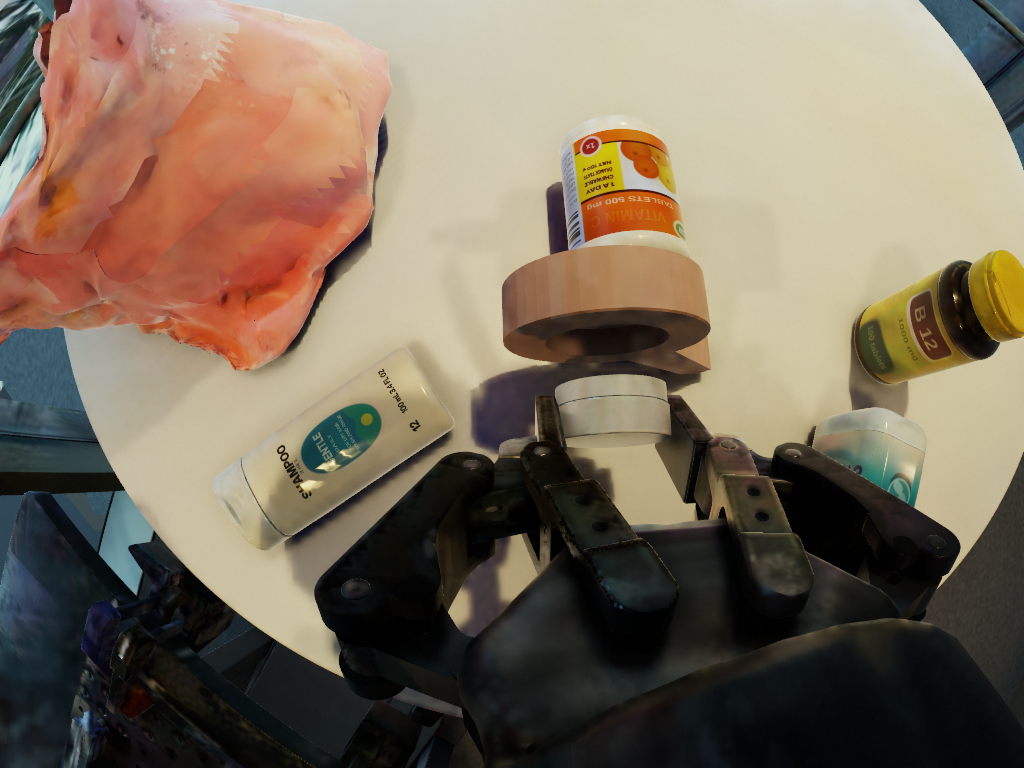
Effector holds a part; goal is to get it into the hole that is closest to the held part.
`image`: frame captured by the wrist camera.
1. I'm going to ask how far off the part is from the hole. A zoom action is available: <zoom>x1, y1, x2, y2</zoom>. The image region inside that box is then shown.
<zoom>510, 260, 720, 470</zoom>
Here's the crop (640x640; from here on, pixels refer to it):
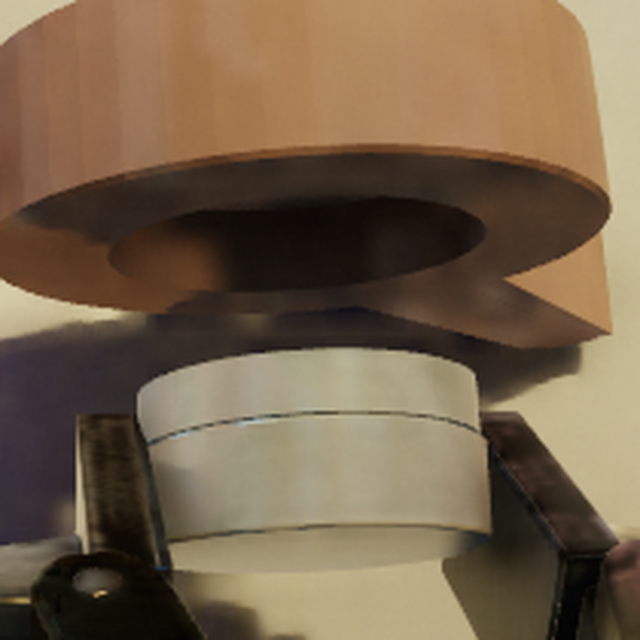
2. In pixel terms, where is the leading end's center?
[306, 393]
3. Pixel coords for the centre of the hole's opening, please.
[297, 249]
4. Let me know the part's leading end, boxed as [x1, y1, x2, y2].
[137, 348, 475, 429]
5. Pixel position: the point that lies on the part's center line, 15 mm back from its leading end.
[312, 527]
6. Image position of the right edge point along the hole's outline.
[485, 236]
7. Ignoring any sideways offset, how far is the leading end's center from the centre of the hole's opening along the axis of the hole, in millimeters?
16.4 mm
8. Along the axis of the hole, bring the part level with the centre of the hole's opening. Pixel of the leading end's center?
[296, 249]
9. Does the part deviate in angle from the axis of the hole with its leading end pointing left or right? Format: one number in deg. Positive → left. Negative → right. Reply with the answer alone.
-1
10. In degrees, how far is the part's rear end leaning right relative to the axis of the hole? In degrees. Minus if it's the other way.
-1
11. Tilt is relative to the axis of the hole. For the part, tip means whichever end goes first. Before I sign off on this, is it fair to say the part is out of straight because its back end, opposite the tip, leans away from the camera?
No
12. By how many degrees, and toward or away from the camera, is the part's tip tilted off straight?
5 degrees, away from the camera.
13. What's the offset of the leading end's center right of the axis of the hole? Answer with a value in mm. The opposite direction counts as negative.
-0.1
